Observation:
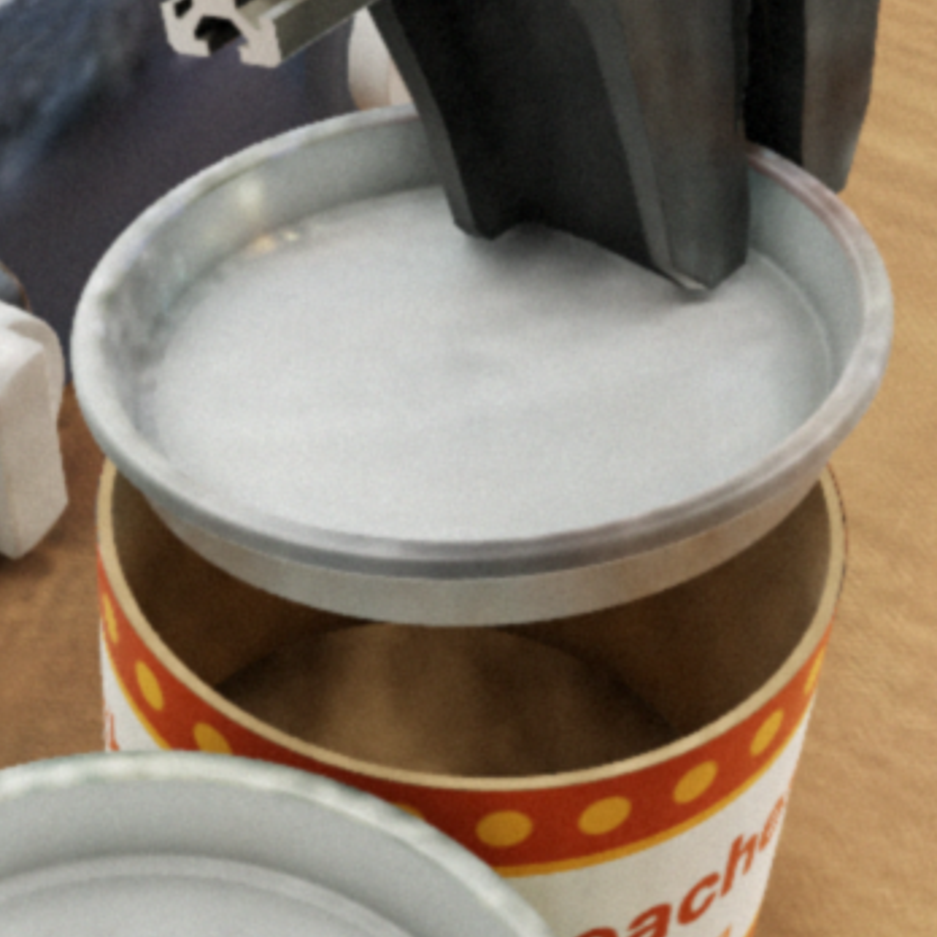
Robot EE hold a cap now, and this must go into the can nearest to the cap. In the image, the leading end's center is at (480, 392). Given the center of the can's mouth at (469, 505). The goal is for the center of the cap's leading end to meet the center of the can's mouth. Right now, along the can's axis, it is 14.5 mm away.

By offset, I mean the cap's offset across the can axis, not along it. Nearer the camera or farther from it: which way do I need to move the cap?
Farther from it.
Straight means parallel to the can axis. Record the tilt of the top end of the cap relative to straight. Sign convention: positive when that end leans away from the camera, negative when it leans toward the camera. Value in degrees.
6°
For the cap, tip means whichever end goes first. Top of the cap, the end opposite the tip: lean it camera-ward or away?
Camera-ward
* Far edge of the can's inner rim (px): (490, 274)
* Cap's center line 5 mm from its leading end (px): (477, 343)
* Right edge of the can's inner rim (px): (832, 539)
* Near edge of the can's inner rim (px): (442, 783)
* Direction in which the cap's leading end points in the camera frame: [0.10, 0.78, 0.61]
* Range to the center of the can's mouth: 24.0 cm
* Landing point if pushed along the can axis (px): (468, 514)
